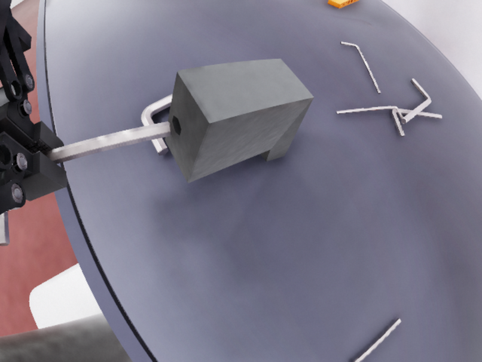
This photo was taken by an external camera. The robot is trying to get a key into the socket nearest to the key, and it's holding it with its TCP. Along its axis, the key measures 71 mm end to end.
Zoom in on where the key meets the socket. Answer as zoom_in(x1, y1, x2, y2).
zoom_in(60, 80, 190, 210)
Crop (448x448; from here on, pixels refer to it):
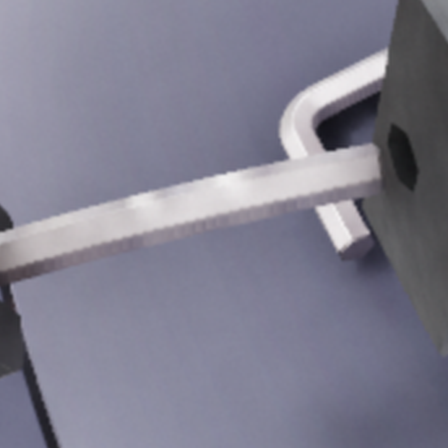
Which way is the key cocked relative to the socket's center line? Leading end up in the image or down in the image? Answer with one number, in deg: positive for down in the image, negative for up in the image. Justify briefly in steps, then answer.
Leading end at [380, 167]
30 mm back along its center line: [101, 231]
If it were straight, that would be at [103, 264]
The difference has a component of 32.2 px up in the image
At about 10.13 px/mm, that's 32.2 / 10.13 = 3.2 mm
Its rear end leans asin(3.2 / 30) = 6° that way, so its leading end points down in the image
So: 6
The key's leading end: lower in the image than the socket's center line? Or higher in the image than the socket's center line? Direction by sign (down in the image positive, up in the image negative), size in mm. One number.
0.4
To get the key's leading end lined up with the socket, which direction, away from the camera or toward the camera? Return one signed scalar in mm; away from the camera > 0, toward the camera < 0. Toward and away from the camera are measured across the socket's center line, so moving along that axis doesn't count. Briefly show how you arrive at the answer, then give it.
Leading end at [380, 167], socket at [402, 157]
Gap along the axis ≈ 0.8 mm
Pushed straight in, it lands at [387, 165]
Its miss has a component of 16.9 px away from the camera
Scale that way ≈ 3.3 px/mm
Offset = 16.9 / 3.3 = 5.1 mm
So: -5.1
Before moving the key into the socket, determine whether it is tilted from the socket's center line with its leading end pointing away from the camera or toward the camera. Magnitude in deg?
Toward, 11 deg
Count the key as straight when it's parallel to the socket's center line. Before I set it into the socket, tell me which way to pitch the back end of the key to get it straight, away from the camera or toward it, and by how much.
Toward the camera by 11°
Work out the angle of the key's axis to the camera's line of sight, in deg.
83 deg
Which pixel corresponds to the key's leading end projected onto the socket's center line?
[395, 159]
